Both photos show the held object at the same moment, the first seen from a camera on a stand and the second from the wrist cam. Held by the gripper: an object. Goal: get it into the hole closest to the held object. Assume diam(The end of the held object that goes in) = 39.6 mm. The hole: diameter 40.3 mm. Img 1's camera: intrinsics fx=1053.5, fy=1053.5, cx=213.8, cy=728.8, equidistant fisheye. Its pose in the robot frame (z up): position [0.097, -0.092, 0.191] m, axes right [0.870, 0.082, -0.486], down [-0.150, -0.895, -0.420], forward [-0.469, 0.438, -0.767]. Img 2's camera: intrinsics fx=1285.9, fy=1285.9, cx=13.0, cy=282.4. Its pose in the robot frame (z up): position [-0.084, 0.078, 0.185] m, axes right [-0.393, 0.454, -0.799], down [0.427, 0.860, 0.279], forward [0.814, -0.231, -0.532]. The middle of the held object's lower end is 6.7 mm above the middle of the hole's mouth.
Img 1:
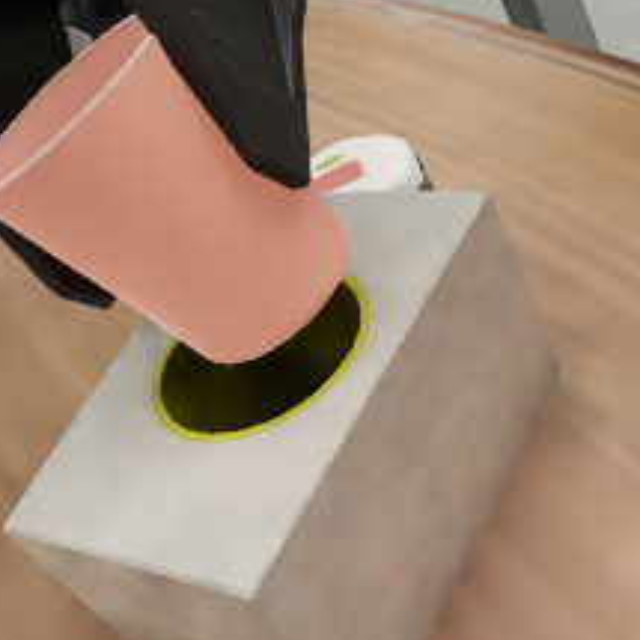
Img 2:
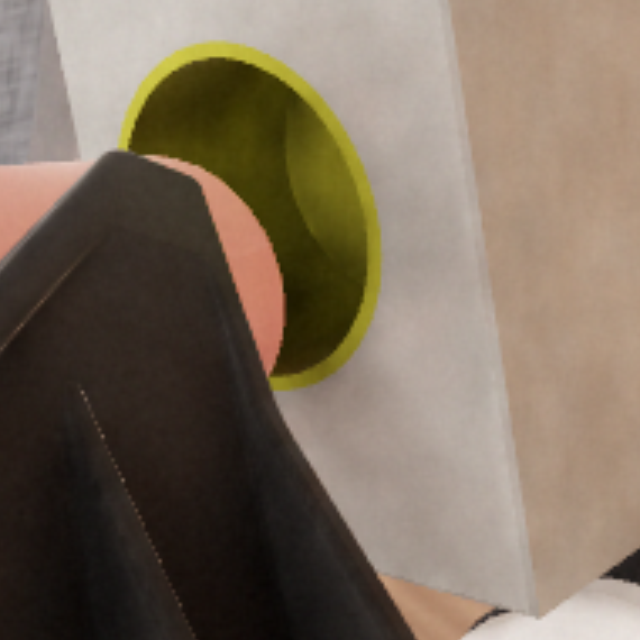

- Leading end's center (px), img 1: (280, 296)
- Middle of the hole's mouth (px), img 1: (256, 347)
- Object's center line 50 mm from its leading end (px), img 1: (72, 101)
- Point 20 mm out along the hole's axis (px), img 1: (201, 269)
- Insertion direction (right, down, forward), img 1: [0.49, 0.42, 0.77]
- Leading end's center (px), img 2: (174, 287)
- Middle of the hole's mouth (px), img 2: (234, 222)
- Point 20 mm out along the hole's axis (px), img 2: (109, 267)
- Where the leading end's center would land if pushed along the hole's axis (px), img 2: (213, 272)
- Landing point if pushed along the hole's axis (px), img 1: (297, 322)

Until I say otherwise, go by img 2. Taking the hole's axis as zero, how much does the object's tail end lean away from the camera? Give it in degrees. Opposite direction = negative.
-14

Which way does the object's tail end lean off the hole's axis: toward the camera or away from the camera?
Toward

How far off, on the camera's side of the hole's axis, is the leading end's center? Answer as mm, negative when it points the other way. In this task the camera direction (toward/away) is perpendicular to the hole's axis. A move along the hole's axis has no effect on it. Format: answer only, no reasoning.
-6.9

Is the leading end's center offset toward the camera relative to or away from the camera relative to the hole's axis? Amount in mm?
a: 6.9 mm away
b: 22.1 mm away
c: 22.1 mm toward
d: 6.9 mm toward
a

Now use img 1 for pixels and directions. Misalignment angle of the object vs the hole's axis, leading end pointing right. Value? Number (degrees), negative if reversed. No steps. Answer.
10
